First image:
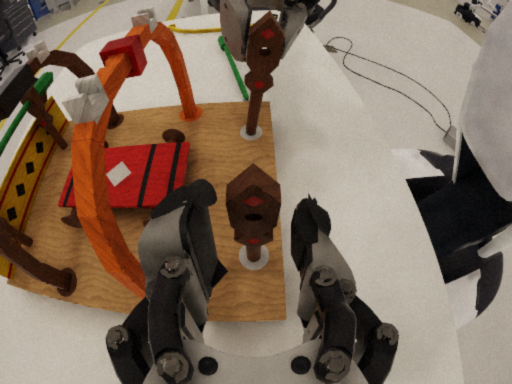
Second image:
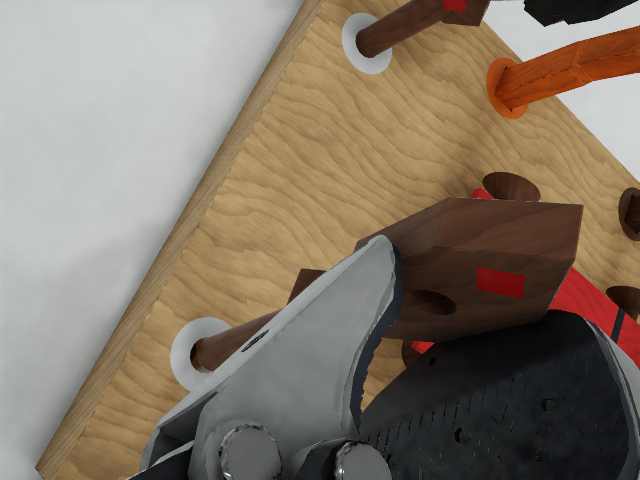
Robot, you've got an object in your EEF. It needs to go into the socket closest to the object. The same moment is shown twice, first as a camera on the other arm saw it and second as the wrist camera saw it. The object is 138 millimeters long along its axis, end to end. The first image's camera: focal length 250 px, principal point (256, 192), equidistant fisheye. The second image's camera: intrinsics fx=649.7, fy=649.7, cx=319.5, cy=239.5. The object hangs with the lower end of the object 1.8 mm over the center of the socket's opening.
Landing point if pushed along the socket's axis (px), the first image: (250, 132)
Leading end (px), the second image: (210, 355)
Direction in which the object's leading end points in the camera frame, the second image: [-0.52, 0.27, 0.81]
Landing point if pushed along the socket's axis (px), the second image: (208, 355)
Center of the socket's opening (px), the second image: (207, 355)
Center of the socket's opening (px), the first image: (251, 131)
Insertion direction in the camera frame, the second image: [-0.53, 0.08, 0.84]
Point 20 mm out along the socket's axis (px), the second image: (233, 359)
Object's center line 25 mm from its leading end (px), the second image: (243, 344)
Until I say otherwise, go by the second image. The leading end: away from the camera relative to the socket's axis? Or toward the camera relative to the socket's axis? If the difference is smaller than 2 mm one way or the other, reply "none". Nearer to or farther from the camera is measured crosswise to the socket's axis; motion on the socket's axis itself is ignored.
none
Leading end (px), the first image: (250, 130)
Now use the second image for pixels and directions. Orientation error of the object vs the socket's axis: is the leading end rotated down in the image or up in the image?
Down
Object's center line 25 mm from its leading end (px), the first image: (253, 116)
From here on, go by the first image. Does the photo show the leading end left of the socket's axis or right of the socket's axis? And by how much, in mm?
0.3 mm left
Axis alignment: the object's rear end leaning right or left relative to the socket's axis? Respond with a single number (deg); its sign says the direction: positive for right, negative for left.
5.6
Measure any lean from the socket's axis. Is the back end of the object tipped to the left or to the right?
right
